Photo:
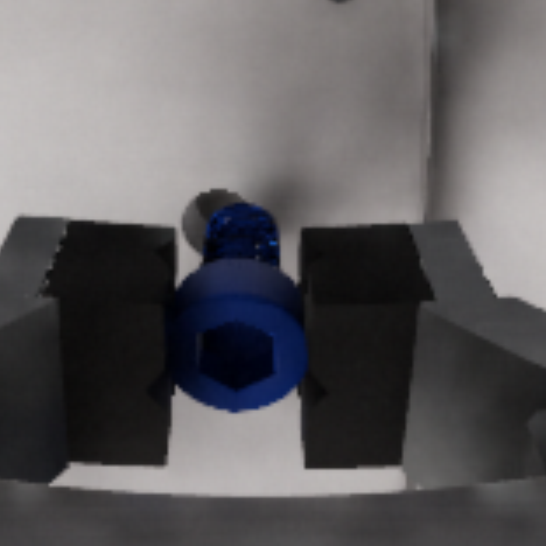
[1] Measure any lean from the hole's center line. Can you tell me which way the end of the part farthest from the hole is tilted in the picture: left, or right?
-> Right
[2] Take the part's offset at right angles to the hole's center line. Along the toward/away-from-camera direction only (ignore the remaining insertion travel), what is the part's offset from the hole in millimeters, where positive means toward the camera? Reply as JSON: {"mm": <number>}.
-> {"mm": 1.6}
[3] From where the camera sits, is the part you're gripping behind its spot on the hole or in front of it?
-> In front
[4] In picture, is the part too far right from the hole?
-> Yes
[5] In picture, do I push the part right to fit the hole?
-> No
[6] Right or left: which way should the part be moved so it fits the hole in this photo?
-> left
